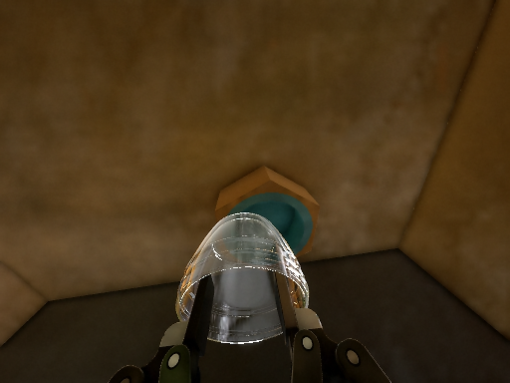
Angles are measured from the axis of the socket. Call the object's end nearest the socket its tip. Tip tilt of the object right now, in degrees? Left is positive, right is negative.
-1.9°
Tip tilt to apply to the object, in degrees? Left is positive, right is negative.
+1.9°
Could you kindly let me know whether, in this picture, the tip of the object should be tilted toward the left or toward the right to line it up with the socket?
The tip should be tilted toward the left.
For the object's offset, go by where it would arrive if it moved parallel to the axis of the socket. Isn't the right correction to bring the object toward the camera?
No
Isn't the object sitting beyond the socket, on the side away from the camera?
No
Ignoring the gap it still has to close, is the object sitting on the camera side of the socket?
Yes
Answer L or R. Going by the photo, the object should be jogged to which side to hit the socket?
R
